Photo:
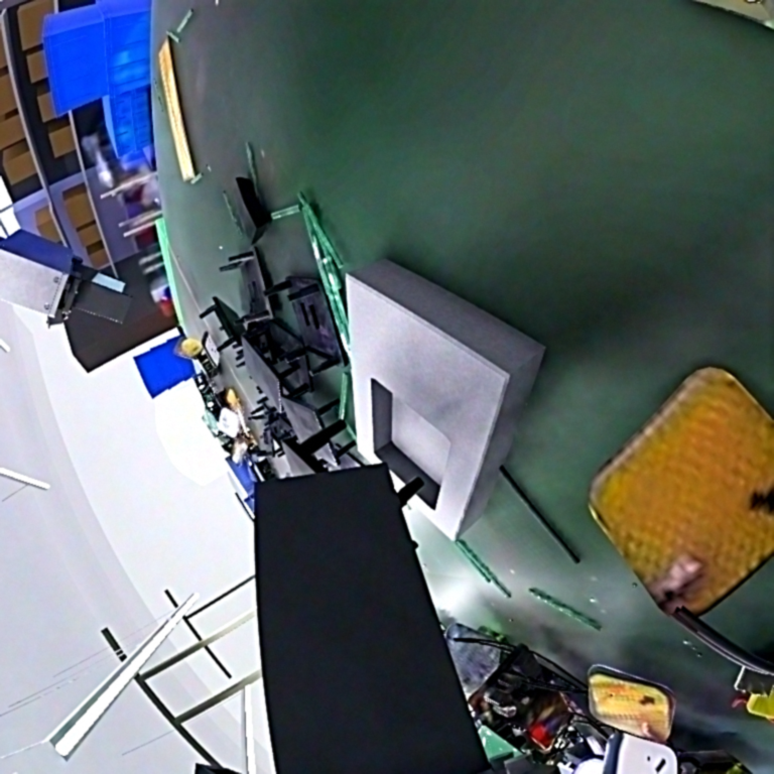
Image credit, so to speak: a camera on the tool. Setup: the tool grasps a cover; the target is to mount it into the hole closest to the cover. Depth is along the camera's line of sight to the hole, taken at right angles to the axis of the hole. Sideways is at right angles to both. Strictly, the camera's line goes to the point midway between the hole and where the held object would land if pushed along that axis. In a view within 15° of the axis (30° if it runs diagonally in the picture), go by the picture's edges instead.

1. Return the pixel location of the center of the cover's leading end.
x=381, y=487
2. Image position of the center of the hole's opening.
x=405, y=448
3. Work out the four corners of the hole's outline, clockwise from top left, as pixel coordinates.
x=370, y=375, x=451, y=440, x=435, y=512, x=373, y=454
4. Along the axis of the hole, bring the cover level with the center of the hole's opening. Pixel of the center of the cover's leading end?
x=436, y=448
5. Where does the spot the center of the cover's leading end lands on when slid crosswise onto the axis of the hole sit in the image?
x=355, y=483
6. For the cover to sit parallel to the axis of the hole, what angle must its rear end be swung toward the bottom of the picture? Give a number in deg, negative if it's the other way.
-4
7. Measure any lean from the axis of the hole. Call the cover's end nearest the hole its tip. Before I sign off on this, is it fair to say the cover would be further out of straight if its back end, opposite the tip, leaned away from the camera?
No
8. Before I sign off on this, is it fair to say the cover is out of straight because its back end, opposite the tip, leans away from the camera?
No
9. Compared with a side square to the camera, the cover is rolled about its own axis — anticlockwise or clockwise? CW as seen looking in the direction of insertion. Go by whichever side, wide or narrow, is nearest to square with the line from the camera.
Anticlockwise
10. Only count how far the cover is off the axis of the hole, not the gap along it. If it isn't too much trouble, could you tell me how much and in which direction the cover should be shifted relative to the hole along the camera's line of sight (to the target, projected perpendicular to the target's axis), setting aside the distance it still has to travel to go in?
19.2 mm away from the camera
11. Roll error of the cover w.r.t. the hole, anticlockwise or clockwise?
Anticlockwise
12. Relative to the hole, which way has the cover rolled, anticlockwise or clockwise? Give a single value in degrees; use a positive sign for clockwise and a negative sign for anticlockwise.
-3
